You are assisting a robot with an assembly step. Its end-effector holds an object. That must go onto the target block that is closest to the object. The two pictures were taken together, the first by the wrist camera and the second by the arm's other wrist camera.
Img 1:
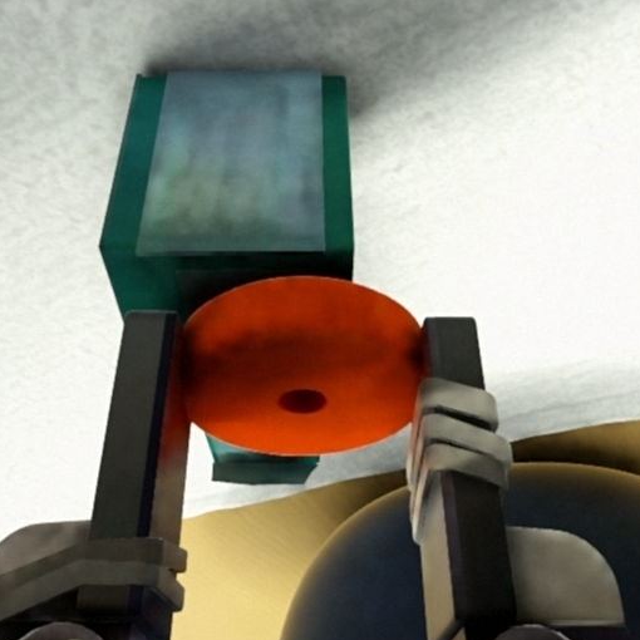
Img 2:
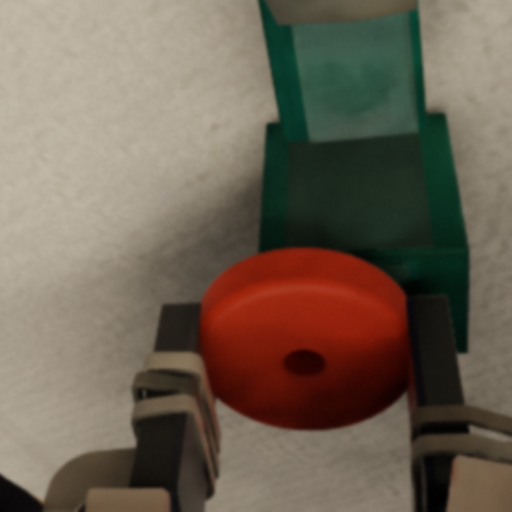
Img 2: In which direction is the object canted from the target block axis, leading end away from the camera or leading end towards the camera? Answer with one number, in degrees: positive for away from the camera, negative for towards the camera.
0
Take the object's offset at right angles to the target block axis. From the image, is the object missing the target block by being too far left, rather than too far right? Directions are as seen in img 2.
Yes
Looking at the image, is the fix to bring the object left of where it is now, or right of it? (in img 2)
The fix is to bring it right.
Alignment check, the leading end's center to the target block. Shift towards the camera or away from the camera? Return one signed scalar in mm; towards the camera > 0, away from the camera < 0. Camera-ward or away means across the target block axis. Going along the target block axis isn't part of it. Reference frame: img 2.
-3.2
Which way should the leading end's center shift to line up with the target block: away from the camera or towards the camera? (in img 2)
away
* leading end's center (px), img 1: (302, 346)
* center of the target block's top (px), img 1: (234, 307)
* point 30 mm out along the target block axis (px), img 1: (219, 504)
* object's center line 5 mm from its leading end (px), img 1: (302, 376)
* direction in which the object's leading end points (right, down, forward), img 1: [-0.02, -0.77, 0.64]
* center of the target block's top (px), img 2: (365, 313)
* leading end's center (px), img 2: (305, 321)
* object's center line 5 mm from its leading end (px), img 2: (305, 344)
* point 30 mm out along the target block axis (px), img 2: (374, 466)
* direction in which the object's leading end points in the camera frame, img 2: [0.07, -0.58, 0.81]
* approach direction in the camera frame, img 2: [0.06, -0.59, 0.81]
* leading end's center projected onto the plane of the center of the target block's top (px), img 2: (305, 300)
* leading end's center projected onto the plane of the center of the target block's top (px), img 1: (302, 321)
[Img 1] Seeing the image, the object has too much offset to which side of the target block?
The right
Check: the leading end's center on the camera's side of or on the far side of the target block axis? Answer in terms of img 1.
far side
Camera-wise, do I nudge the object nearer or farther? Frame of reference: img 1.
nearer
